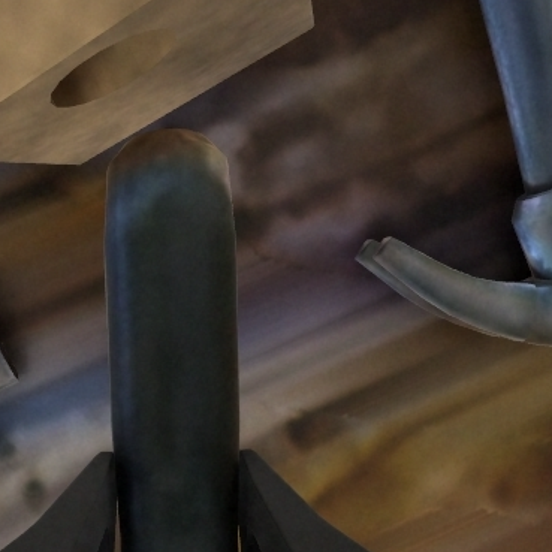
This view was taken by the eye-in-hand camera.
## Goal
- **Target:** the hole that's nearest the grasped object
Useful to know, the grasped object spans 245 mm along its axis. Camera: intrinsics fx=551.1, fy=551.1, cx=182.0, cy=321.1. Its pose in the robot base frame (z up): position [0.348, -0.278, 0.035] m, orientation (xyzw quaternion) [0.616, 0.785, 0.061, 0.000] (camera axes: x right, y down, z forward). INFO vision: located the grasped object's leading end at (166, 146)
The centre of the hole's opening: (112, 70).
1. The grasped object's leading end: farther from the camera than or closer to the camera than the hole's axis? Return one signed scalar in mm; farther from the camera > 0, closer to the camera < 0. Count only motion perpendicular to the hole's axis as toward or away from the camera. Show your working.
Leading end at (166, 146), hole at (112, 70)
Gap along the axis ≈ 17.7 mm
Pushed straight in, it lands at (130, 70)
Its miss has a component of 7.5 px farther from the camera
Scale that way ≈ 1.57 px/mm
Offset = 7.5 / 1.57 = 4.8 mm
So: 4.8

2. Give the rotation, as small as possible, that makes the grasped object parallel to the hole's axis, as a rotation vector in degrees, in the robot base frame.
[-9, 11, 24]

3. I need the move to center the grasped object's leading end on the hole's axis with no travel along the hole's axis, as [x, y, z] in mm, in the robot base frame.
[2.5, -3.0, 4.3]

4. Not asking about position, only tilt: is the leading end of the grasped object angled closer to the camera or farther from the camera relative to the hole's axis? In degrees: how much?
17 degrees farther

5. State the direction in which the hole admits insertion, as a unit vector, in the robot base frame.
[-0.77, -0.64, 0.00]

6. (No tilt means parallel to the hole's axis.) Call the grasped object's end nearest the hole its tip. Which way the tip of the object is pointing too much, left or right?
It points too much to the right.

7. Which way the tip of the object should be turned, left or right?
It should be turned to the left.

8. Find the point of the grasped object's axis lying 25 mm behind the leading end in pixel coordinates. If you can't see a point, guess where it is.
(169, 257)

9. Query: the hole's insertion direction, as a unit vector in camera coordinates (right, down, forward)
[-0.43, -0.89, -0.12]

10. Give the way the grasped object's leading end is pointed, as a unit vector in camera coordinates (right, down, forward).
[-0.03, -0.99, 0.13]

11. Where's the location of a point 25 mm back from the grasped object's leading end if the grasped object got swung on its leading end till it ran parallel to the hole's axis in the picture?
(215, 249)
